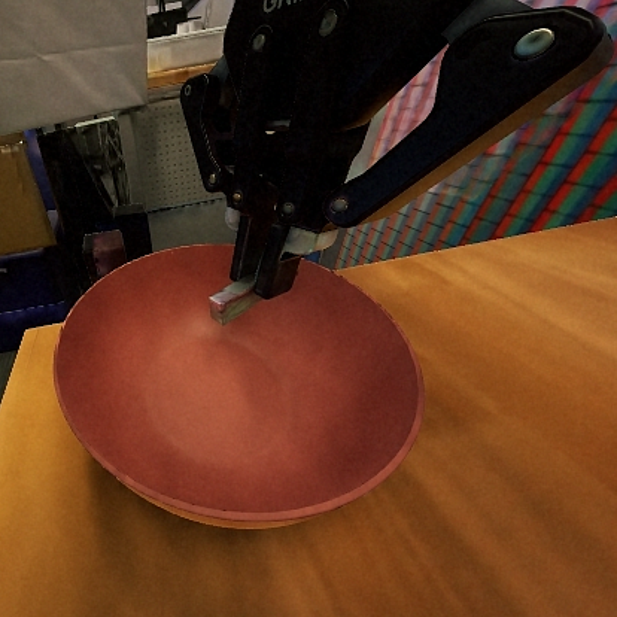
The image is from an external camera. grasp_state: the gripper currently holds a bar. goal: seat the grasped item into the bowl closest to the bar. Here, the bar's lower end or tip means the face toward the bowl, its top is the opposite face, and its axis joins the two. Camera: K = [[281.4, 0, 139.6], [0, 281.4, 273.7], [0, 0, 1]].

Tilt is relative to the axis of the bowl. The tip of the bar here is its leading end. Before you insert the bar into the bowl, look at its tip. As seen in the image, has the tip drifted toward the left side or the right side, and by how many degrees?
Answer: The right side, 4 degrees
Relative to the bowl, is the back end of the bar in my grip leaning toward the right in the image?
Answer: No
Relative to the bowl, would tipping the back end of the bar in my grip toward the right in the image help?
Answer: Yes
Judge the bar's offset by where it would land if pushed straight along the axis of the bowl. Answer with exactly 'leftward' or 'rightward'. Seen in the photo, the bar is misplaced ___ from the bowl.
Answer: rightward
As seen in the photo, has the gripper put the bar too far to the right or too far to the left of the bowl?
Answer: It has put it too far to the right.
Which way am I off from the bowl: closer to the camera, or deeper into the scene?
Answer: Deeper into the scene.
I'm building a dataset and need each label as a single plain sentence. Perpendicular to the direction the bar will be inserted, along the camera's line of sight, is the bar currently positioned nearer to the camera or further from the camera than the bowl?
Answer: It is positioned further from the camera.
